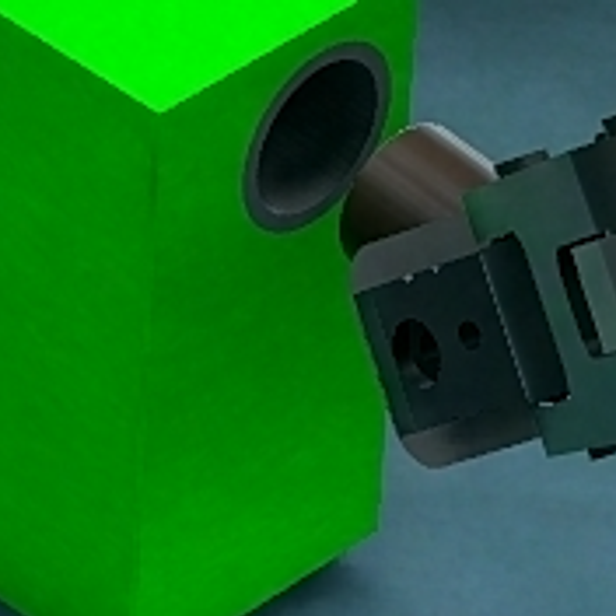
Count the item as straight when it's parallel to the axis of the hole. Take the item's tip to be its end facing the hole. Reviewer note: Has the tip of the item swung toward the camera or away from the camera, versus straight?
The tip has swung 4° away from the camera.
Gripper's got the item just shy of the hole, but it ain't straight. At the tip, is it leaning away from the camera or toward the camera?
Away
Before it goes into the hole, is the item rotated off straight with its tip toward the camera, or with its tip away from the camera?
It's rotated with its tip away from the camera.
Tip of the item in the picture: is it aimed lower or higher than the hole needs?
higher
